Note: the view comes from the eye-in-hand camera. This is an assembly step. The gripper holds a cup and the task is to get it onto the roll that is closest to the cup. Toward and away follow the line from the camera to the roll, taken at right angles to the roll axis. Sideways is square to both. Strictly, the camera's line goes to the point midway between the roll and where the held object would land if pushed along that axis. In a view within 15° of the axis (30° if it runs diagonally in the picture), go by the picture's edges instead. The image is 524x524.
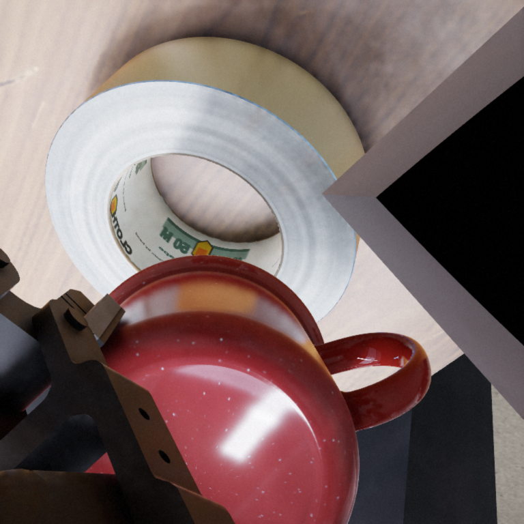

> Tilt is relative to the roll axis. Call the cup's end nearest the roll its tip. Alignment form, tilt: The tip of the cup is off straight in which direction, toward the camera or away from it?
The tip is off straight by 37° away from the camera.

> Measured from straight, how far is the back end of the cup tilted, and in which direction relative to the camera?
37°, toward the camera

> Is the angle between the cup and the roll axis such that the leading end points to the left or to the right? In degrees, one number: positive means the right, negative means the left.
-3

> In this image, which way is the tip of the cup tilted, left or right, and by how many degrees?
Left, 3 degrees

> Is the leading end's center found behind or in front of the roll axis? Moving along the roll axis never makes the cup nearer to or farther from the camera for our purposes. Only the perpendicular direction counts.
Behind

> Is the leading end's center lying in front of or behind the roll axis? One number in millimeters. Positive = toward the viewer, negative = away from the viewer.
-2.0
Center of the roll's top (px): (191, 235)
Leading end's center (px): (203, 380)
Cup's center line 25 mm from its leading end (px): (202, 404)
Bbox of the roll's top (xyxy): [43, 83, 348, 347]
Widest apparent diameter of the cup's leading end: 254 px
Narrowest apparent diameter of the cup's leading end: 243 px
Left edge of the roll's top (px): (44, 163)
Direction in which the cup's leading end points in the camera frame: [-0.07, -0.12, 0.99]
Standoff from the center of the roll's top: 65.8 mm
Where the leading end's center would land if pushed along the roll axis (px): (250, 267)
